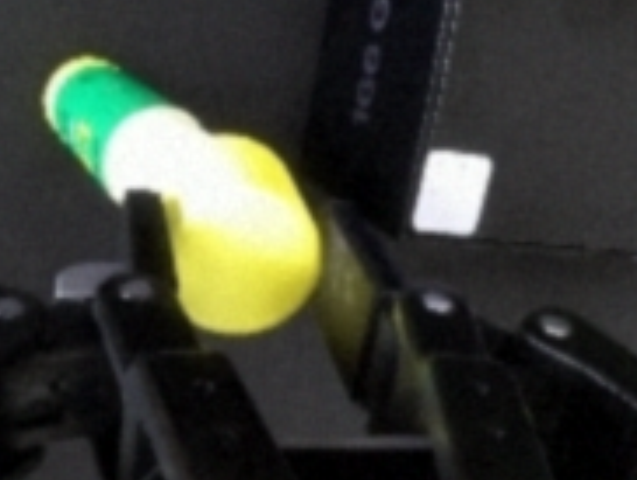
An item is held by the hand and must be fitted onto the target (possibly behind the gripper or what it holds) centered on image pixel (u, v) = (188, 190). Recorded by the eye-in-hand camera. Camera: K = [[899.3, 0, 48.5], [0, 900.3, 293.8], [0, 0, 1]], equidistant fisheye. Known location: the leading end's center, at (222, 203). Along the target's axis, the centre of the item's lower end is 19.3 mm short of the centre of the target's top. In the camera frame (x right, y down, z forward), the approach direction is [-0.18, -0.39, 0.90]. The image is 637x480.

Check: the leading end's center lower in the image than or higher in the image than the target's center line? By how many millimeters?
higher, 3.0 mm
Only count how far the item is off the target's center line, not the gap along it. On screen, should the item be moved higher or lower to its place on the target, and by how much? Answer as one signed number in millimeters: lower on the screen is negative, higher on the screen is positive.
-3.0 mm
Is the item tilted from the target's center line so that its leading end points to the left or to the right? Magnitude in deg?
right, 12 degrees
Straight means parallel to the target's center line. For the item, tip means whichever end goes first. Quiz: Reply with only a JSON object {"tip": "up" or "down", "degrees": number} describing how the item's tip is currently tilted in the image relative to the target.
{"tip": "up", "degrees": 6}
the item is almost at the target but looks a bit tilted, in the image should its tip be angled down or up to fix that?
its tip should be angled down.
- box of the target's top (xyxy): [137, 138, 239, 241]
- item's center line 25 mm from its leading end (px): (240, 257)
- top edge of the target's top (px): (191, 138)
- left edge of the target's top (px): (137, 192)
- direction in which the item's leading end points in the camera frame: [0.03, -0.49, 0.87]
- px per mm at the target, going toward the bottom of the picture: 4.1
